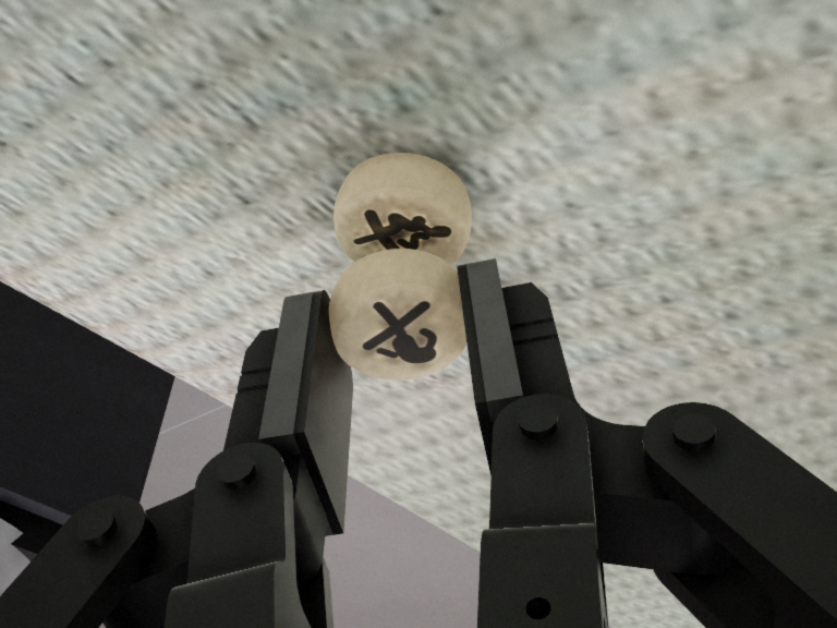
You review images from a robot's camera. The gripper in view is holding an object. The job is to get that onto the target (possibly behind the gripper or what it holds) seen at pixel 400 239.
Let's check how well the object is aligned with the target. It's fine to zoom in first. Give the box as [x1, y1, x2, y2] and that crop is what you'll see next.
[270, 170, 500, 400]
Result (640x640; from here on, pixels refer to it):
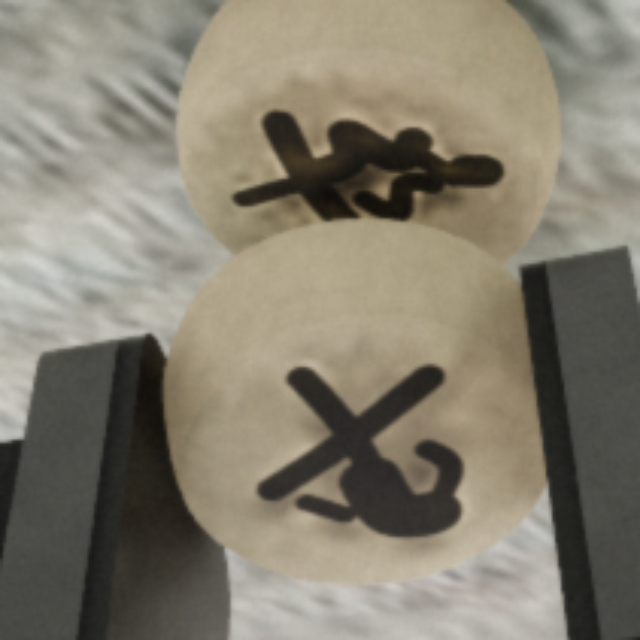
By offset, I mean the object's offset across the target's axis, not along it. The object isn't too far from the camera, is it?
Yes, it is.
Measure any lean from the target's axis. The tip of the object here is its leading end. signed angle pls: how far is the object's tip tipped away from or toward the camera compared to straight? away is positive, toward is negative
+8°
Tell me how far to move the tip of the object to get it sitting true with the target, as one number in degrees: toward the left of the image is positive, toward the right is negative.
-7°
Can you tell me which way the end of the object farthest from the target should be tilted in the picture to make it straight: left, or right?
Left
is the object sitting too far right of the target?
yes
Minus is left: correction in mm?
-1 mm
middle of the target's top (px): (362, 194)
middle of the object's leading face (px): (358, 347)
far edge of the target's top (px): (349, 309)
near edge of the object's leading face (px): (370, 206)
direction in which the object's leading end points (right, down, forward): [-0.06, -0.71, 0.70]
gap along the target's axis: 8 mm
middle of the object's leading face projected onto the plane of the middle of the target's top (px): (368, 253)
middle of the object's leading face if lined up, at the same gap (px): (351, 289)
